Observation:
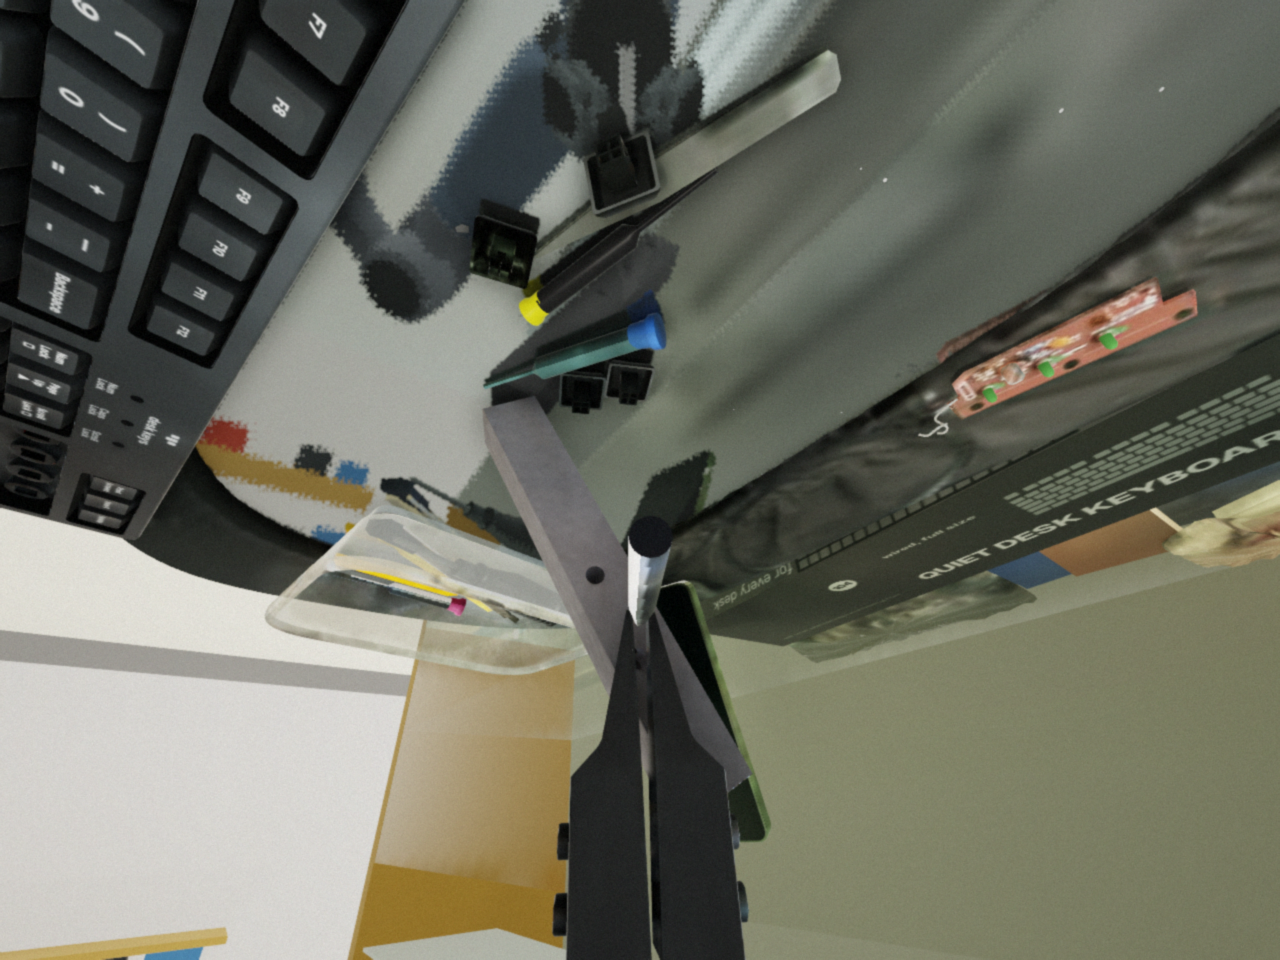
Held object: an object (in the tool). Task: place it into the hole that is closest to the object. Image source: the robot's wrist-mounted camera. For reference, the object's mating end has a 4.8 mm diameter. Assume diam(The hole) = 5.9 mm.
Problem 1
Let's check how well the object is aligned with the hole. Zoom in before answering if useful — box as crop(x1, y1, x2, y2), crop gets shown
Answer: crop(580, 540, 740, 700)
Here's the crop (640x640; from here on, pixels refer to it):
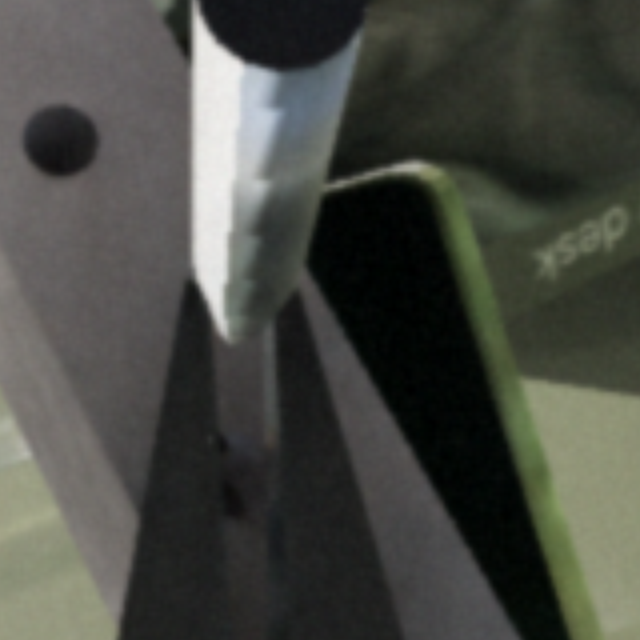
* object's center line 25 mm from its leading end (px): [252, 233]
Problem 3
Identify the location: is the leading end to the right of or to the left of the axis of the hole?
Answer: left
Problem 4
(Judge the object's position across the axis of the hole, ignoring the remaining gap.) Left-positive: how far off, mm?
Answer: 5.1 mm
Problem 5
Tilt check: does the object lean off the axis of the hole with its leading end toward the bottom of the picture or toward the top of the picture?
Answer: up
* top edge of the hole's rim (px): [239, 432]
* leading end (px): [241, 321]
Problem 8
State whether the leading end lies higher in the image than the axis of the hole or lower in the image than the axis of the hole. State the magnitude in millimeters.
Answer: 2.5 mm higher
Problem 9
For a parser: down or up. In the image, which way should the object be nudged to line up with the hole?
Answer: down
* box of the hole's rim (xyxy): [198, 433, 280, 518]
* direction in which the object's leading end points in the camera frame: [-0.02, 0.44, 0.90]
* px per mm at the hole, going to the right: 13.5
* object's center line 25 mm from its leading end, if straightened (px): [339, 161]
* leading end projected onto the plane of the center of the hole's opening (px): [170, 436]
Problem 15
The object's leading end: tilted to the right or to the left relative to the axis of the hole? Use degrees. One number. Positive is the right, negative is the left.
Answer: 10
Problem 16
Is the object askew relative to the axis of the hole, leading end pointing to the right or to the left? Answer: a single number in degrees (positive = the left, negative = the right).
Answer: -10
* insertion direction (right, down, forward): [-0.20, 0.56, 0.80]
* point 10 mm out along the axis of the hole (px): [269, 435]
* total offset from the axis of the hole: 5.7 mm
